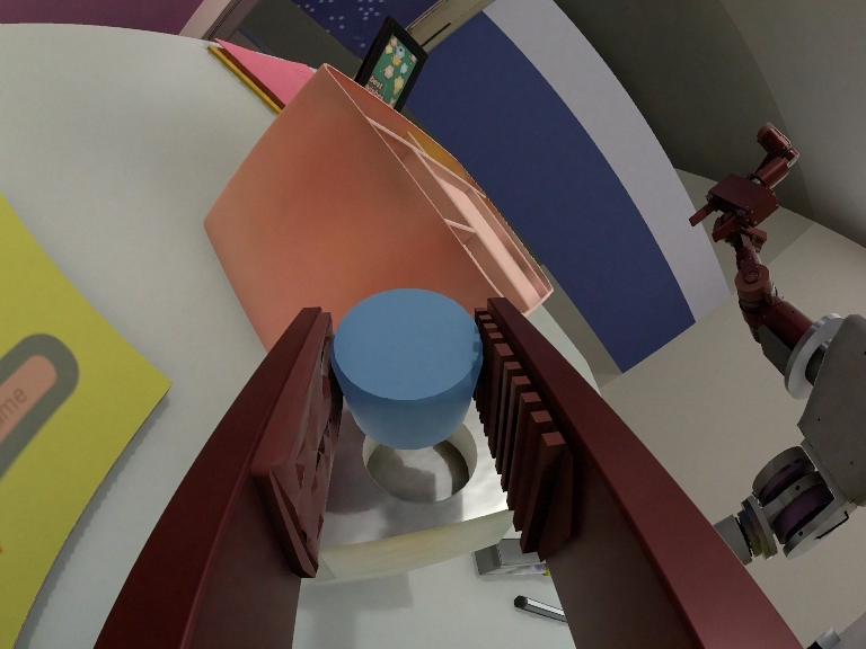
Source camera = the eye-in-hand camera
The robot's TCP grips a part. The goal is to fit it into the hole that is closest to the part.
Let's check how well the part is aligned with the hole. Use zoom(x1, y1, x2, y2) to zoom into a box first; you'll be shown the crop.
zoom(250, 230, 580, 560)
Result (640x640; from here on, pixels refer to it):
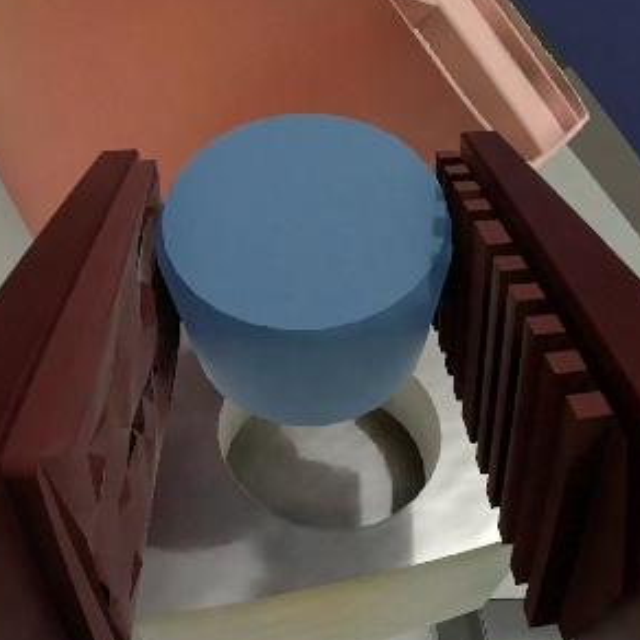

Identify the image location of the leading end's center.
[309, 329]

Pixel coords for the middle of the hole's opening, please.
[330, 428]

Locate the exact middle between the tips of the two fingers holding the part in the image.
[304, 242]

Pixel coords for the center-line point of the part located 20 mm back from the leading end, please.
[303, 215]

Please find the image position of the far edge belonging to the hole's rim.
[337, 340]

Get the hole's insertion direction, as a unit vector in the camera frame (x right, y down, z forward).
[-0.09, 0.76, 0.65]

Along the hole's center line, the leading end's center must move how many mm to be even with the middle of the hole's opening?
14.7 mm

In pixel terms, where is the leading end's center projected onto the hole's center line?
[338, 360]

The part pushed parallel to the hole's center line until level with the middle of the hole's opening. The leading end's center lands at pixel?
[305, 399]

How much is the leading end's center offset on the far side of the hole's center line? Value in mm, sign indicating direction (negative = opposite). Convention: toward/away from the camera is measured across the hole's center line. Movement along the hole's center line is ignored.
+4.0

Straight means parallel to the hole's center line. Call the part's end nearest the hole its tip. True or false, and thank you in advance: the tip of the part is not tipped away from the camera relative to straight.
False

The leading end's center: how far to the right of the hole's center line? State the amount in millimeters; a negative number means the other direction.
-3.5

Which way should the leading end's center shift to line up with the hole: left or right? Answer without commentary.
Right
